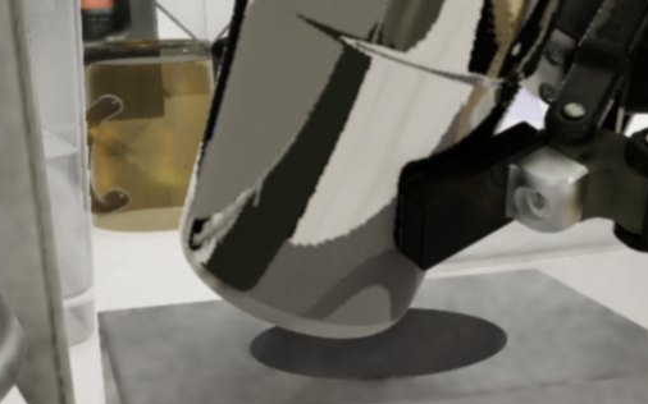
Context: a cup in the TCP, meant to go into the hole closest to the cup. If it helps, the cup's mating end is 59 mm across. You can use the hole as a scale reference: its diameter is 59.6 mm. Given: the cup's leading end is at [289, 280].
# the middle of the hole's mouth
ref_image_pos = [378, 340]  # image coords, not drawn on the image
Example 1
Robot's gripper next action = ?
Swing the cup's top 22 degrees left and 14 degrees away from the camera, pivoting on its leading end. Shift the cup 2.0 cm right and 1.5 cm toward the camera. Then push it straight in.

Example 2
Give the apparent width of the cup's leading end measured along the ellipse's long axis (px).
223 px

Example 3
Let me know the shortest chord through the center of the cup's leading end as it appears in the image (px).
96 px

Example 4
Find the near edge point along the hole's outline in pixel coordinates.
[385, 378]

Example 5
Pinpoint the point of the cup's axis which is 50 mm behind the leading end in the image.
[360, 92]

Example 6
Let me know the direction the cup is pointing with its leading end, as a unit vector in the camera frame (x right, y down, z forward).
[-0.36, 0.83, 0.42]

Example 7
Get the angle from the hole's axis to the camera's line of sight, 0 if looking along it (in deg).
74 degrees

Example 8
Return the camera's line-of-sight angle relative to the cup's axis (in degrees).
64 degrees

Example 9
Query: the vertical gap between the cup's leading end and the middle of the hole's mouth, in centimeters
1.2 cm

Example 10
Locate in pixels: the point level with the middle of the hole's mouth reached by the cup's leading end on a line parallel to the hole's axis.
[292, 328]

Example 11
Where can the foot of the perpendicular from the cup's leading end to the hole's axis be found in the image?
[376, 290]

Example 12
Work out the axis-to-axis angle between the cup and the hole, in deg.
26 degrees
